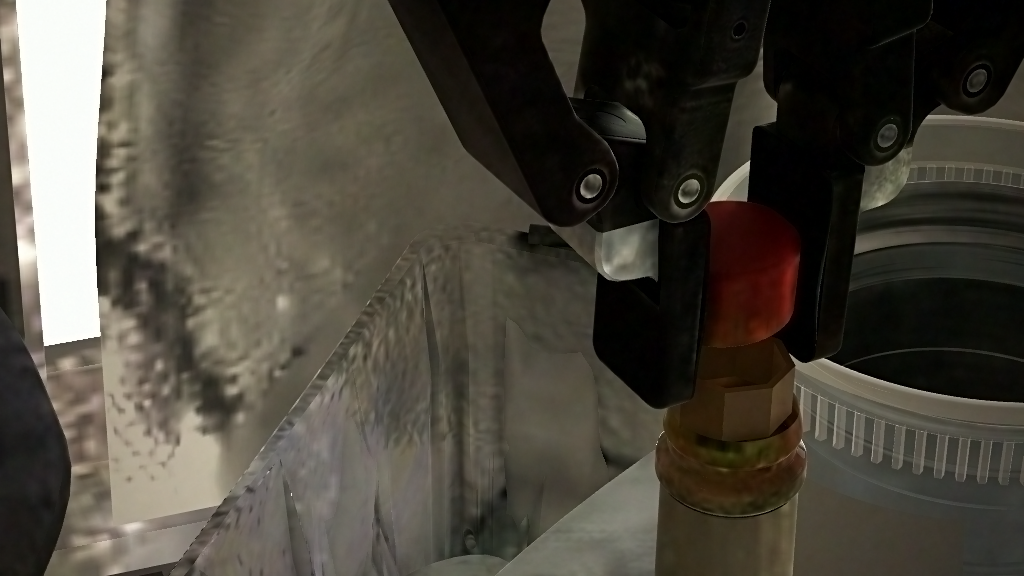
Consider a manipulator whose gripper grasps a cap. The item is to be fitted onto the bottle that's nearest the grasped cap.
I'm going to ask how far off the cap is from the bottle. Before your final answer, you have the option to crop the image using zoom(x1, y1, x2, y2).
zoom(560, 170, 830, 440)
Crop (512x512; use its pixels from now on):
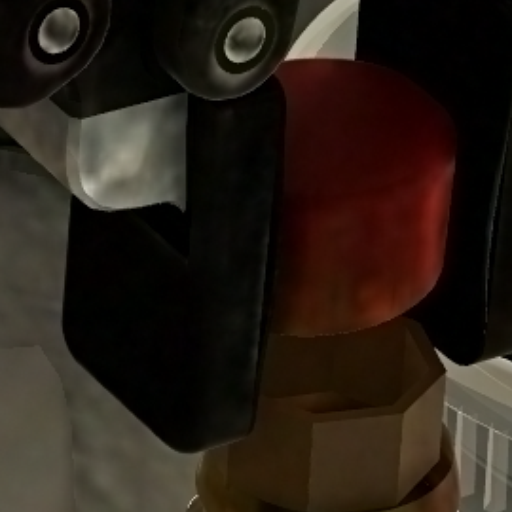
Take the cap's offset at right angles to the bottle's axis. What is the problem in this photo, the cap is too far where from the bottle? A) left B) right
A
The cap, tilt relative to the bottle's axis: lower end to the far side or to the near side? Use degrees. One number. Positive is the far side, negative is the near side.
0
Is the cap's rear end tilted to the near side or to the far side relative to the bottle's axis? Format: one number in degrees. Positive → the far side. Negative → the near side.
0
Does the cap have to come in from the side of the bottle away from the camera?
Yes
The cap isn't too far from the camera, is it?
Yes, it is.
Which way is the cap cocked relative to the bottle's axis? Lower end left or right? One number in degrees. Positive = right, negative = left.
1
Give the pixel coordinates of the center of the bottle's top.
(326, 358)
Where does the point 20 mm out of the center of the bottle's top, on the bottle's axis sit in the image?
(339, 165)
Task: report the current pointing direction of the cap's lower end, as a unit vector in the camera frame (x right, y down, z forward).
[-0.01, 0.85, 0.53]
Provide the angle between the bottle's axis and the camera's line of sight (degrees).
57
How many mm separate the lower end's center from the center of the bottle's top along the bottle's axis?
9.4 mm
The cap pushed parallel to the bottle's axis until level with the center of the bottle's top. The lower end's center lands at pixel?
(301, 347)
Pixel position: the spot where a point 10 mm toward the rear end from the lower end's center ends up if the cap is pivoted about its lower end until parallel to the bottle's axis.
(314, 160)
